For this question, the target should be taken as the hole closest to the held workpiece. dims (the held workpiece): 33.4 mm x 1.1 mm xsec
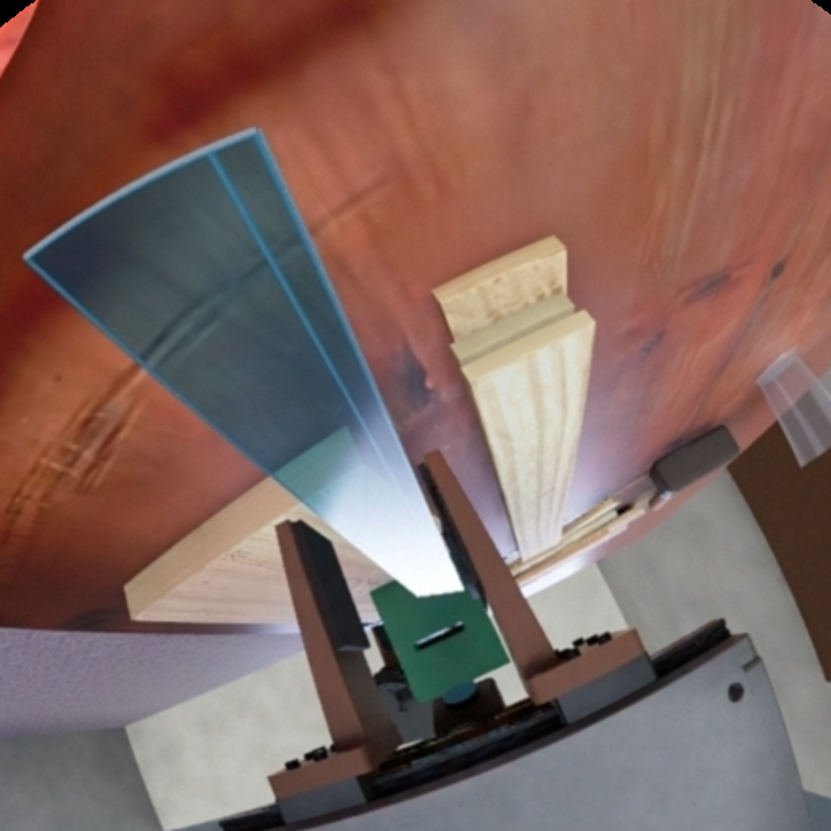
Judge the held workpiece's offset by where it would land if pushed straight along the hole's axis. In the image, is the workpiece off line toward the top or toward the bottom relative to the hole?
Toward the top
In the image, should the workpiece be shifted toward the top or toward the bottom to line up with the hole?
Toward the bottom
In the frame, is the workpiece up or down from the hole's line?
It's up from the line in the frame.
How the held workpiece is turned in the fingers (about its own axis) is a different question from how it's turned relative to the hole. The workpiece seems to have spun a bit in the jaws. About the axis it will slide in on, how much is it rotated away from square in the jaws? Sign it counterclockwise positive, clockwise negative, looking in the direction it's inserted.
-16°
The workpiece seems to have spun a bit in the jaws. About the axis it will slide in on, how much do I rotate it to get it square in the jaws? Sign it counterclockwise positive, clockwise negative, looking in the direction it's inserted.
16°
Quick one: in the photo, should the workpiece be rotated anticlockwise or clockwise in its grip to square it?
It should be rotated anticlockwise in its grip.
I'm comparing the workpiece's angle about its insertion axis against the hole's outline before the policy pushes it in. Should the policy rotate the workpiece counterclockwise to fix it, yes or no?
Yes.
